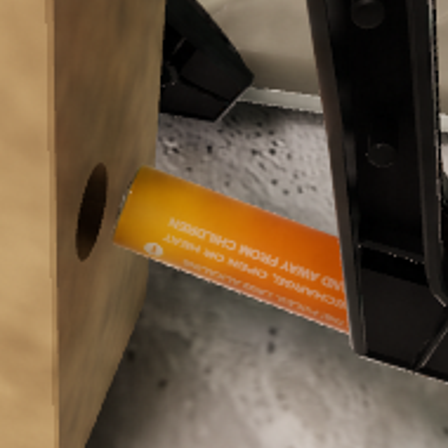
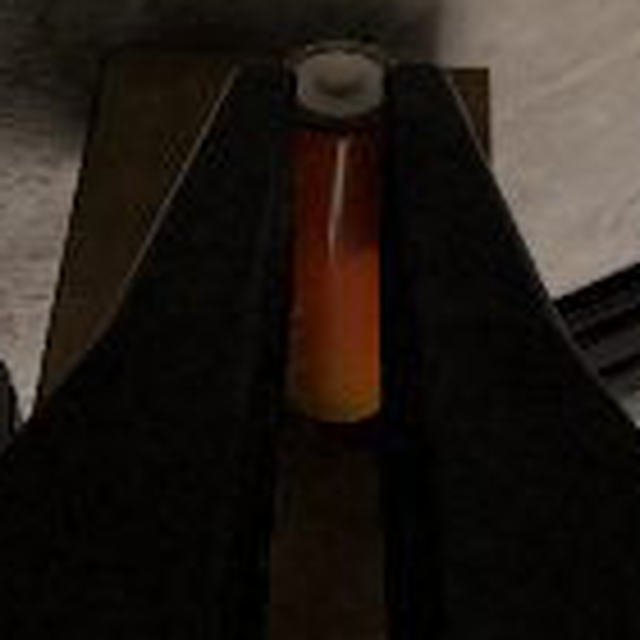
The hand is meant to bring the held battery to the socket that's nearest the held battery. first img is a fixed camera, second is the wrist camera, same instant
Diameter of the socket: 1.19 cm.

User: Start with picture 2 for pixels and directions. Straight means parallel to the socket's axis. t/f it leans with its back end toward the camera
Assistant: false
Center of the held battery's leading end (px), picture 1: (122, 201)
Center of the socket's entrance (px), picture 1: (92, 211)
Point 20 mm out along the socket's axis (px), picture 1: (259, 246)
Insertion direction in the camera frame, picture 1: [-0.96, -0.19, 0.22]
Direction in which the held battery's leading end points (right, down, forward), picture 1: [-0.93, -0.35, 0.07]
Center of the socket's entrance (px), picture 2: (367, 393)
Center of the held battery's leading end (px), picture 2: (338, 384)
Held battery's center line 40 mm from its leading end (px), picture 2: (339, 111)
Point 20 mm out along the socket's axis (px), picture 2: (374, 320)
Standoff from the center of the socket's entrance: 3 mm
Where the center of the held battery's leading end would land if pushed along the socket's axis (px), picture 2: (338, 393)
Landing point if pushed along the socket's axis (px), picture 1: (99, 197)

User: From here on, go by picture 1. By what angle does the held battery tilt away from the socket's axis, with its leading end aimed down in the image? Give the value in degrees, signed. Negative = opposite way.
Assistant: -9

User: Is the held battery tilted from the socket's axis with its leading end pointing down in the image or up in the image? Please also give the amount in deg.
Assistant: Up, 9 degrees
